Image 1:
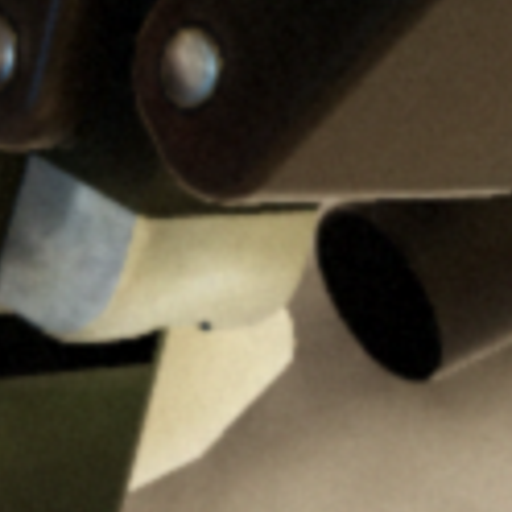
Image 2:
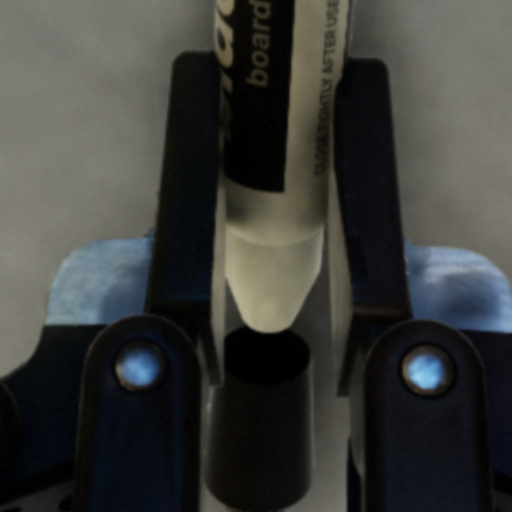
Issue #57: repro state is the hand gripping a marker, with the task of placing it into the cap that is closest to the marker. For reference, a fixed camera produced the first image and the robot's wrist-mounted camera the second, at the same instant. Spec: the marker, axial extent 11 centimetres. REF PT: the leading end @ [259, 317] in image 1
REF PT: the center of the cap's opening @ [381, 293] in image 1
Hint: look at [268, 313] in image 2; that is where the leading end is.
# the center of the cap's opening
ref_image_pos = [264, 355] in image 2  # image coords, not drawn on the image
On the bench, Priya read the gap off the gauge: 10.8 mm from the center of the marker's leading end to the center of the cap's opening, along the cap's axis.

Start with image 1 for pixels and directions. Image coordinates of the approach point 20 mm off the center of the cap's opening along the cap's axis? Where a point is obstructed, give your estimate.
[169, 422]
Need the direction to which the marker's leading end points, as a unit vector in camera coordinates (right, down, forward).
[0.80, -0.37, 0.47]
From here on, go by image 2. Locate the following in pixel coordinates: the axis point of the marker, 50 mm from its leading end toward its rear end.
[284, 14]
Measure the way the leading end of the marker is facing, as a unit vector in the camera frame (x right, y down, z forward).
[-0.05, 0.89, 0.46]
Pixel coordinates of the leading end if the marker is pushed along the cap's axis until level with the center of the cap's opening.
[265, 373]
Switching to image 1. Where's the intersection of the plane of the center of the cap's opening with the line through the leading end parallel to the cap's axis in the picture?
[373, 248]
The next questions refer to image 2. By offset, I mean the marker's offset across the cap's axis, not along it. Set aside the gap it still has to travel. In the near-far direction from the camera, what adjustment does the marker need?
Move it farther from the camera.
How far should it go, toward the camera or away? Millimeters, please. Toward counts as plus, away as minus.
-4 mm
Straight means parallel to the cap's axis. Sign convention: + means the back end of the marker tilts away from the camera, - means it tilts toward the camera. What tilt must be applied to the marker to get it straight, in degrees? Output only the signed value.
+7.1
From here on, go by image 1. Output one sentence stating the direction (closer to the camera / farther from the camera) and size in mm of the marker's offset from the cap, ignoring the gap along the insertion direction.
The marker is 3 mm closer to the camera.
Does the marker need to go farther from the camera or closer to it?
Farther from the camera, by 3 mm.
